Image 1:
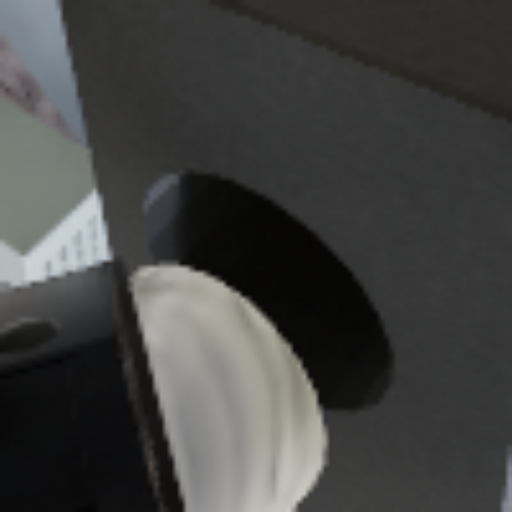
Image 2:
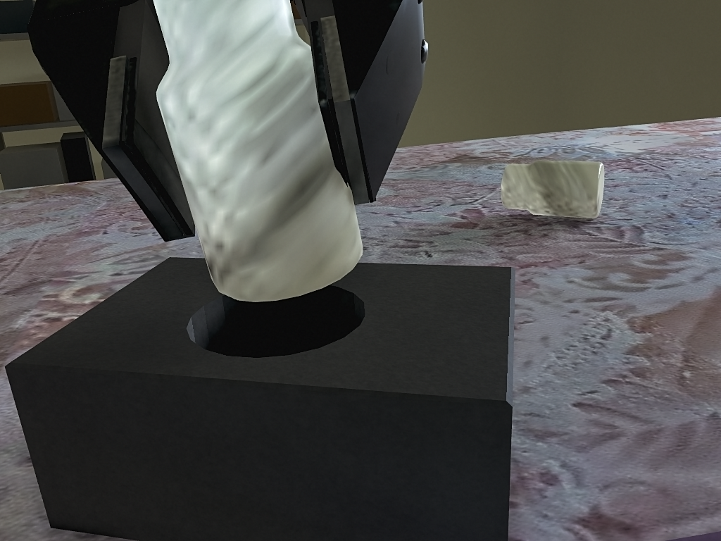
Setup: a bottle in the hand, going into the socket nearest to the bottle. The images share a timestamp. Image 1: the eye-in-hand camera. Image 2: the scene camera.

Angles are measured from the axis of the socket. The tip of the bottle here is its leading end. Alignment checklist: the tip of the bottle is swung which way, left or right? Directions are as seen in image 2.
right

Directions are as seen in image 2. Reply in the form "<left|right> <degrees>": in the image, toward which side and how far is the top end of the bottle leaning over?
left 7.8

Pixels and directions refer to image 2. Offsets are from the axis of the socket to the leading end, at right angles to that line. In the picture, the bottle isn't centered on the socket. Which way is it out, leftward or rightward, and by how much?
Rightward, 3.5 mm

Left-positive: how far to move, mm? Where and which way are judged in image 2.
3.5 mm

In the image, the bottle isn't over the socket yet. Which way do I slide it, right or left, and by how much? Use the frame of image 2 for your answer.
Left, 3.5 mm
